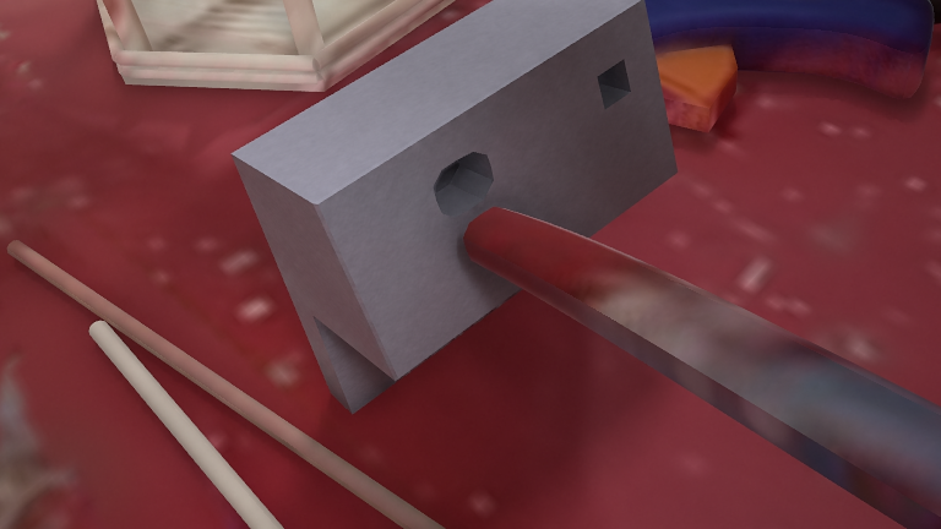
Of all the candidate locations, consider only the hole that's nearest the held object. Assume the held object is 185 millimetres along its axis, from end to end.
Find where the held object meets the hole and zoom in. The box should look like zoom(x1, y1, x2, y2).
zoom(380, 70, 640, 330)
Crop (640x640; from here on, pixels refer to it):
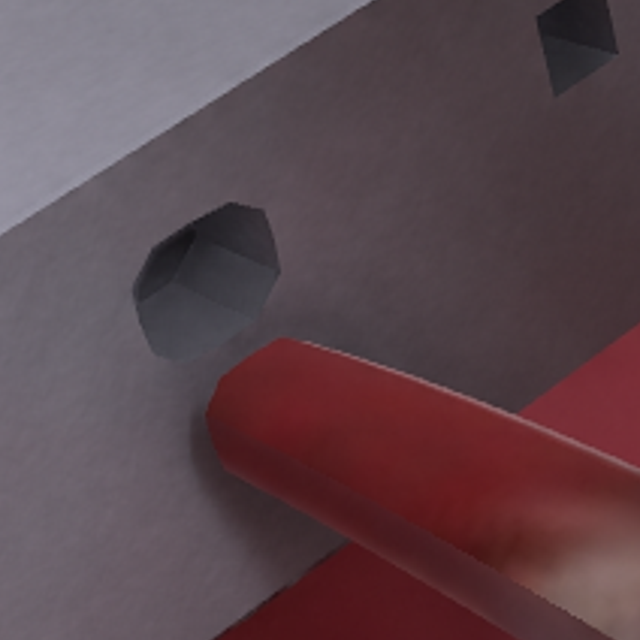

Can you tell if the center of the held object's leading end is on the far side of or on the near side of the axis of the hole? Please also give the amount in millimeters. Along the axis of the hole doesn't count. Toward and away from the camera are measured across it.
far side, 4.1 mm

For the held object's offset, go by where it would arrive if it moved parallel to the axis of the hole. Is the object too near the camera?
No

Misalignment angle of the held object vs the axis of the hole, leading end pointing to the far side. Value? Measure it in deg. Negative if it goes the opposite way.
0
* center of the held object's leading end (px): (265,403)
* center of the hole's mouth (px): (208,282)
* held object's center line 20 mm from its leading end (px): (465,505)
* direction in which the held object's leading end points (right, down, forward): [-0.58, -0.33, 0.75]
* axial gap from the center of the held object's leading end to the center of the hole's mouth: 5.7 mm
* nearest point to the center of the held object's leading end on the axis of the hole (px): (259,306)
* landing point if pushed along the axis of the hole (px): (215,378)
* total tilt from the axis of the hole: 0 deg
